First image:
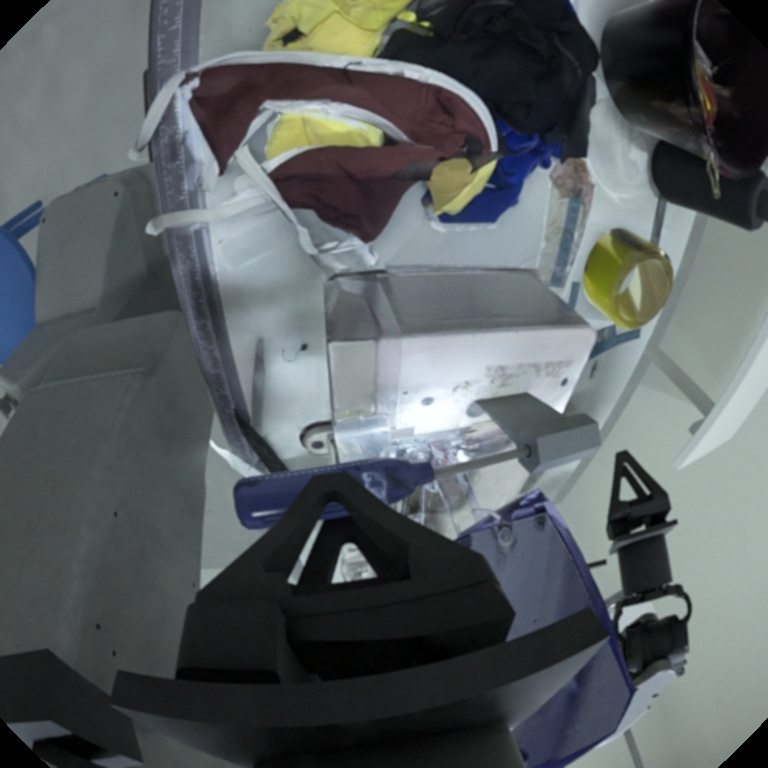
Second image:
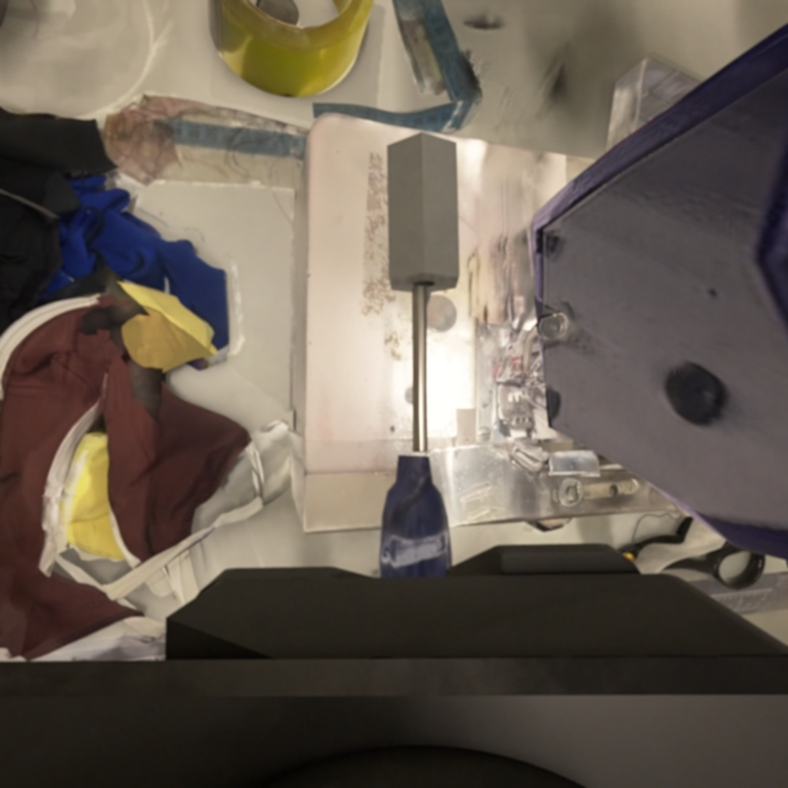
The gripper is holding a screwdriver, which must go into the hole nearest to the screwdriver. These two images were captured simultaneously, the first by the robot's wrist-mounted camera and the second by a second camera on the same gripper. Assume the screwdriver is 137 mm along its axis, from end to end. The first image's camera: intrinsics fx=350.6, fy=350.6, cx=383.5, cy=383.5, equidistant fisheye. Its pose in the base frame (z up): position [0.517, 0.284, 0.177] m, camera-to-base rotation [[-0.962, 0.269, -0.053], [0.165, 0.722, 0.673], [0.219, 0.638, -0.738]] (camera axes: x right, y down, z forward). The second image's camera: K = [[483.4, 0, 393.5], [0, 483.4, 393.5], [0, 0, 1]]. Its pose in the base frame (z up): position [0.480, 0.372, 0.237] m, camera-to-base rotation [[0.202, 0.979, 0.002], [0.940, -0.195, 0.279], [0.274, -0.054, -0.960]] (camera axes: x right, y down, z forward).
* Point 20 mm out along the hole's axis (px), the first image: (493, 458)
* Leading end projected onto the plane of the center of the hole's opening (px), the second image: (419, 282)
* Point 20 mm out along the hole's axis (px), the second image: (425, 346)
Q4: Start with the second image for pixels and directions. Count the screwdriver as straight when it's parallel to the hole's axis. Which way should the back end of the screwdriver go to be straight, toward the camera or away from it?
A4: Away from the camera, by 3°.
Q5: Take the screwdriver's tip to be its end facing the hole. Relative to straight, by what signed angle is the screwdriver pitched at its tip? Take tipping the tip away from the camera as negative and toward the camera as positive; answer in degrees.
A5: -3°
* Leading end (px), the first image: (527, 450)
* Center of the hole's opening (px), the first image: (527, 450)
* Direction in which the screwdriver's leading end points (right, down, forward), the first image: [0.96, -0.14, 0.23]
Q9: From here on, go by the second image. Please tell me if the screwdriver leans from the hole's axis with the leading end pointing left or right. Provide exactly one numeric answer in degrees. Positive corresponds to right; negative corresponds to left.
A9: 0
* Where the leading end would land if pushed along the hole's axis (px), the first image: (529, 449)
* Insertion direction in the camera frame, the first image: [0.98, -0.12, 0.18]
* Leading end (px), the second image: (419, 287)
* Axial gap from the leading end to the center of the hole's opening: 1 mm
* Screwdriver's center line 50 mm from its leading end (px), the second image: (421, 445)
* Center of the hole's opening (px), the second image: (424, 284)
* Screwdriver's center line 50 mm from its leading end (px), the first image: (435, 474)
